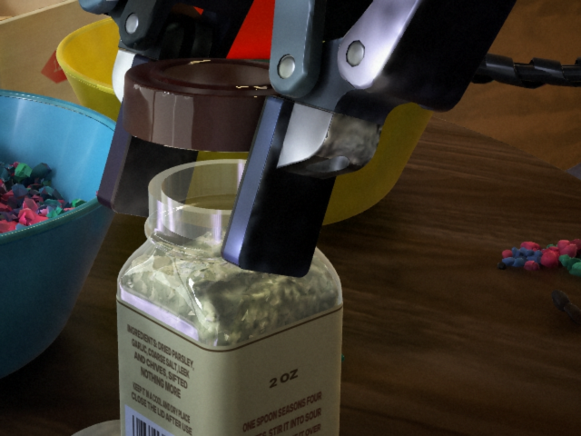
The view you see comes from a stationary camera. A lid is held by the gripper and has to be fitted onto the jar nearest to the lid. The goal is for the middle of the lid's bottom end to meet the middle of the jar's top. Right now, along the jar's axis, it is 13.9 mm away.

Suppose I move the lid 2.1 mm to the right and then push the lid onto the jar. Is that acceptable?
Not yet. Swing the lid's back end 2.5 degrees to the left and 4.3 degrees nearer to the camera, pivoting on its bottom. Then make that move, and push it straight on.
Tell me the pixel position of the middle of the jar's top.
(229, 185)
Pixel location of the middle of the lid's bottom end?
(220, 128)
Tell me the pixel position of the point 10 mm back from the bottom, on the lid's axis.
(221, 85)
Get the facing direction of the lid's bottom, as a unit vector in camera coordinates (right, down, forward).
[-0.05, 0.96, 0.29]
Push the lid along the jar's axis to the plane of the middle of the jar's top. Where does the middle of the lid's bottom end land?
(220, 185)
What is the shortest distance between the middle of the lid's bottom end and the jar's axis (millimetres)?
2.1
